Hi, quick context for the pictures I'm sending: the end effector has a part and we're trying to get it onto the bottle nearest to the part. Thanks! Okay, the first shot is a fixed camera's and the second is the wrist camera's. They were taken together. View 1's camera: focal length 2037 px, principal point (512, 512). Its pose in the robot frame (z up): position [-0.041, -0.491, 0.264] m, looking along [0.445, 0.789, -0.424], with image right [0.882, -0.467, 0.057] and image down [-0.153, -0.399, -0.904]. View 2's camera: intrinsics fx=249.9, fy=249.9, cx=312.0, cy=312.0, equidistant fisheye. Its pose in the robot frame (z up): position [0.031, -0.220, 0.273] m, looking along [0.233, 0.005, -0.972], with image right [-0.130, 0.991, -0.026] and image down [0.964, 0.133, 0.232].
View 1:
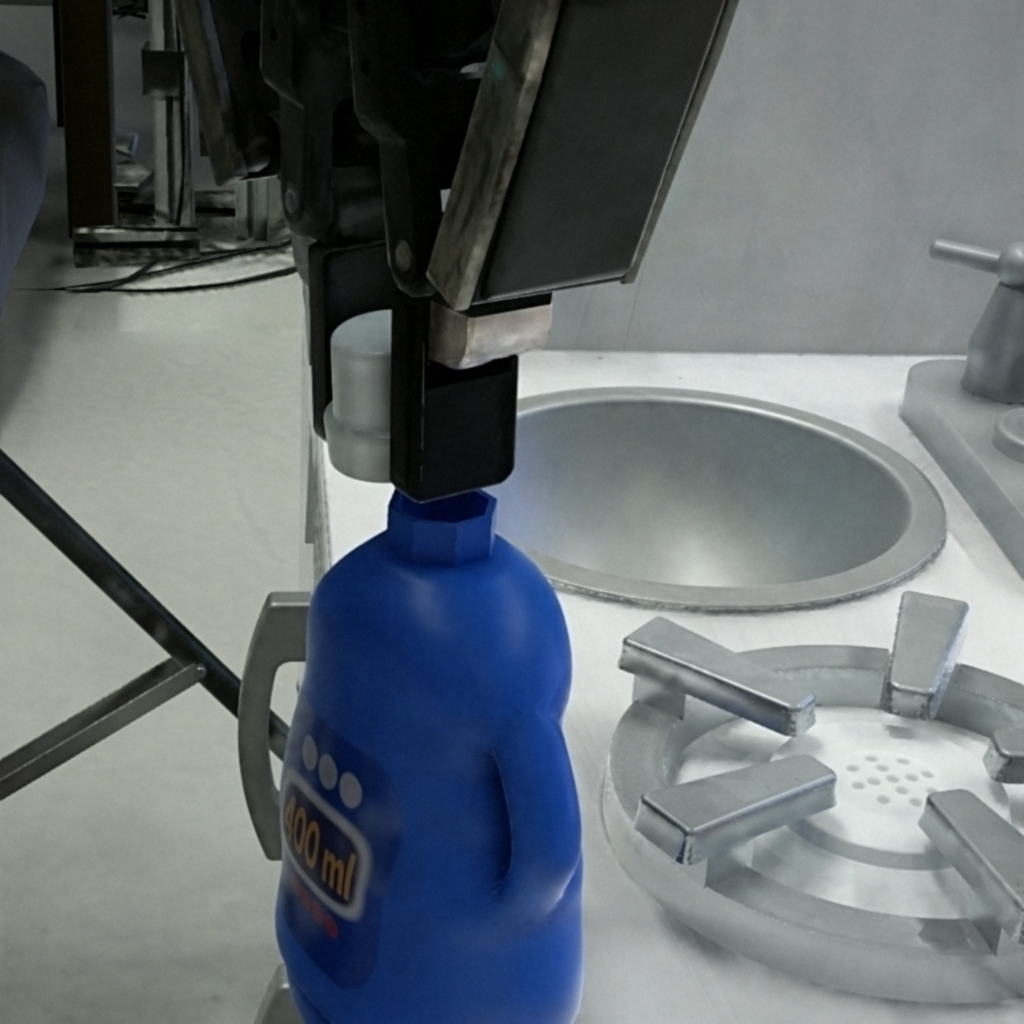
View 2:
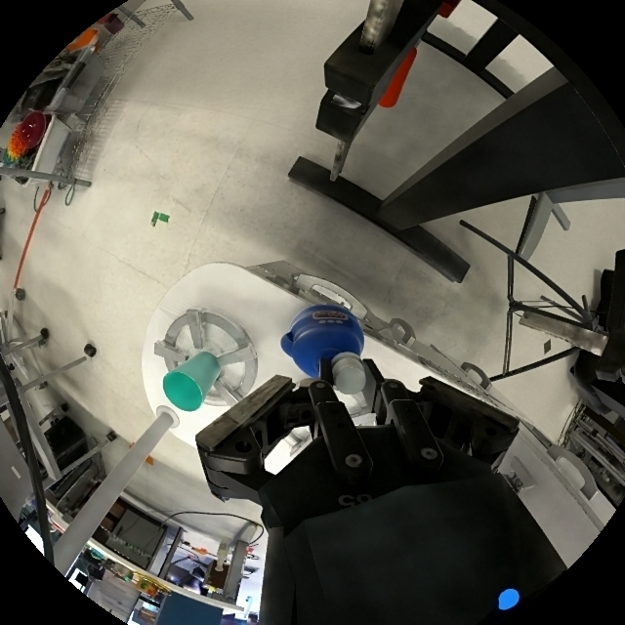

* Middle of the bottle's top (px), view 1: (442, 501)
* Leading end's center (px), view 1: (399, 451)
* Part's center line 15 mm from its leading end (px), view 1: (390, 375)
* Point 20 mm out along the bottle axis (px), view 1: (447, 396)
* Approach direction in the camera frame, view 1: [-0.06, 0.90, 0.42]
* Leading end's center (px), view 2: (346, 369)
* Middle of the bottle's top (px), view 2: (330, 368)
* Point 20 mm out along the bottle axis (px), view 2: (332, 382)
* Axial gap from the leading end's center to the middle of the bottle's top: 6.3 mm
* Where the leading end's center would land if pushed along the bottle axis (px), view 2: (345, 365)
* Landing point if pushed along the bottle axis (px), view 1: (397, 483)
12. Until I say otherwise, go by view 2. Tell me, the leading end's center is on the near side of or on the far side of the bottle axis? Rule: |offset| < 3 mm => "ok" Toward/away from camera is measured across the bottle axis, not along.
ok
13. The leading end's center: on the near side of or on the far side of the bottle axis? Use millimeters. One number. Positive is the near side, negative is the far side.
0.9
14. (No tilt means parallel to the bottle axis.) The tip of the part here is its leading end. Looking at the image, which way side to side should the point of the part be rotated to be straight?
Right
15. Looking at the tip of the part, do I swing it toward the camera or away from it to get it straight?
Toward
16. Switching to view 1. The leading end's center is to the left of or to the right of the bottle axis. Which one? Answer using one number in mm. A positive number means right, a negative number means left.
-8.1
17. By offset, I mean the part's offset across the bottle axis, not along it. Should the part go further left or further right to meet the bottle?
right
